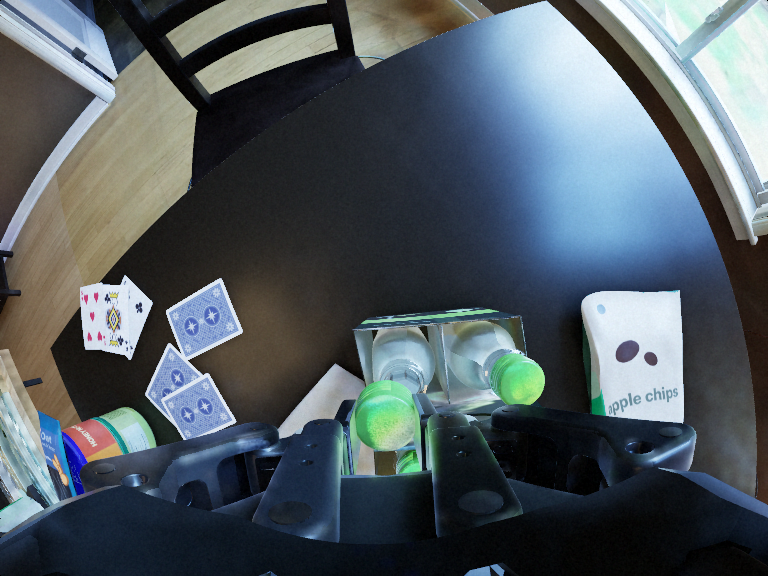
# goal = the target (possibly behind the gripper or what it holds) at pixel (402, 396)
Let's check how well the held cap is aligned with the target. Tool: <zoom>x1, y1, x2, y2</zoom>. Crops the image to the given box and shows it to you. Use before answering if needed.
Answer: <zoom>320, 340, 440, 460</zoom>
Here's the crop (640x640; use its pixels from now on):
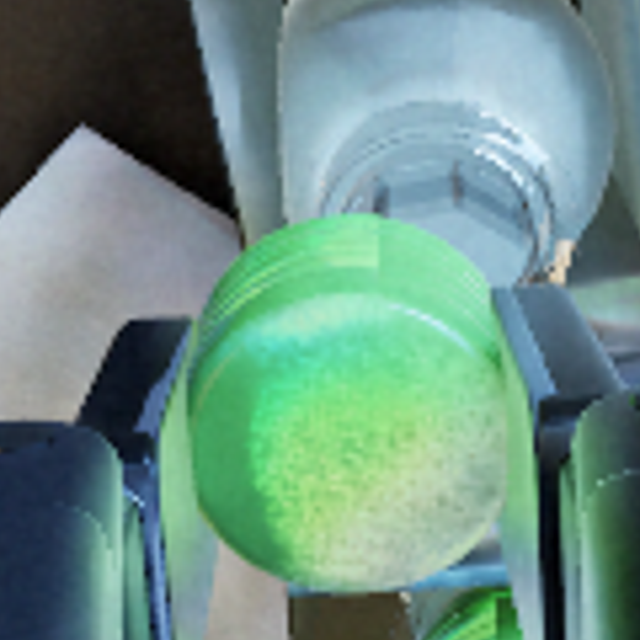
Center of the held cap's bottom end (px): (352, 360)
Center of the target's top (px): (440, 302)
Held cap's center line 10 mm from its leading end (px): (350, 410)
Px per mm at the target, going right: 11.1
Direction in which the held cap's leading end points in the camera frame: [0.02, -0.04, 1.00]
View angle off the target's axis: 18°
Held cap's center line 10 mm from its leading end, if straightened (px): (348, 404)
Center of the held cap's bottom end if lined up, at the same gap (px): (443, 361)
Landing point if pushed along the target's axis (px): (357, 301)
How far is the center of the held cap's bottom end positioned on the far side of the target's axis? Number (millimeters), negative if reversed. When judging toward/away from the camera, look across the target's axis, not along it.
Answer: 0
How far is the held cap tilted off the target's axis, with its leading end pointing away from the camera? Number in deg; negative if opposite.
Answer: -3
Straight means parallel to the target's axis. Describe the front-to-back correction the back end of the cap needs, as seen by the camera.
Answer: Leaning toward the camera
